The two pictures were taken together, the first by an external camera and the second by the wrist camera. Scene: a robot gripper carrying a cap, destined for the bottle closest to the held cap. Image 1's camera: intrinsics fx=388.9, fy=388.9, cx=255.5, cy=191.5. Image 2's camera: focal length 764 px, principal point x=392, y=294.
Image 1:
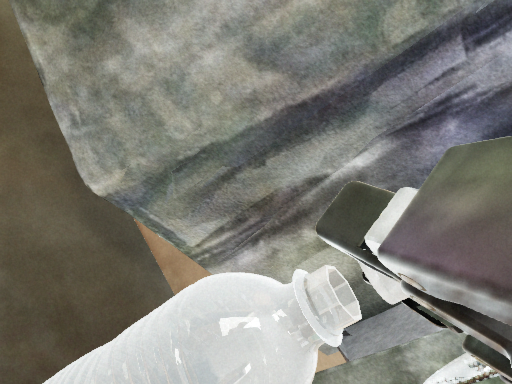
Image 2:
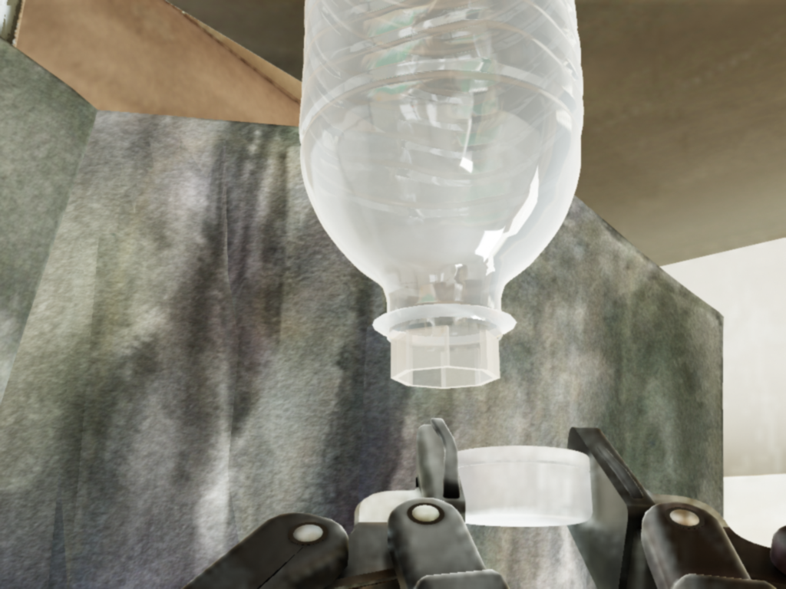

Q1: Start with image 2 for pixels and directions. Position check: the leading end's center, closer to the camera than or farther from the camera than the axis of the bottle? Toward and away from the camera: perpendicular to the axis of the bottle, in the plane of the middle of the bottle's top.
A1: closer
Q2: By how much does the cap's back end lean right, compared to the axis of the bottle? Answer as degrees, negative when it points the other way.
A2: -1
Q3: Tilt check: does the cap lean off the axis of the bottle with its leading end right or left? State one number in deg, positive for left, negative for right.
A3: -1
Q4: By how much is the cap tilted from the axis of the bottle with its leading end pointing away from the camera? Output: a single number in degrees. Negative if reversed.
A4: +3
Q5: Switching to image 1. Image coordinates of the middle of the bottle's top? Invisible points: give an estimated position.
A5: x=343, y=291
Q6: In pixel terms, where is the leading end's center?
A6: x=370, y=262
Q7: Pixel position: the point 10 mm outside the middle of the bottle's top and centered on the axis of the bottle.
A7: x=366, y=278
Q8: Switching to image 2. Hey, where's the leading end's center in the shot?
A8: x=516, y=458
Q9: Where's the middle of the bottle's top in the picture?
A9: x=445, y=378
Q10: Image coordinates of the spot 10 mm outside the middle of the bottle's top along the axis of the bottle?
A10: x=446, y=424
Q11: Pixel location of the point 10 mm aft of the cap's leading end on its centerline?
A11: x=518, y=509
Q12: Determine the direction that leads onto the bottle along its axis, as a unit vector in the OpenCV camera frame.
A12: [0.00, -0.95, 0.32]
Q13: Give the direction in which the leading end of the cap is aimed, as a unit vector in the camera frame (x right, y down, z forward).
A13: [0.02, -0.93, 0.37]
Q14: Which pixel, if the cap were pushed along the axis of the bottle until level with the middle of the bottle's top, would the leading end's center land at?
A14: x=512, y=374
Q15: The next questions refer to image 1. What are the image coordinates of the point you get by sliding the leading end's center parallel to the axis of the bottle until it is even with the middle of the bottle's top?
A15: x=327, y=287
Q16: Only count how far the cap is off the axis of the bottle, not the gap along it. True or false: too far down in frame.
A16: False
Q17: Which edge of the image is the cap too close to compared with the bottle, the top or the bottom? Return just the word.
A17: top
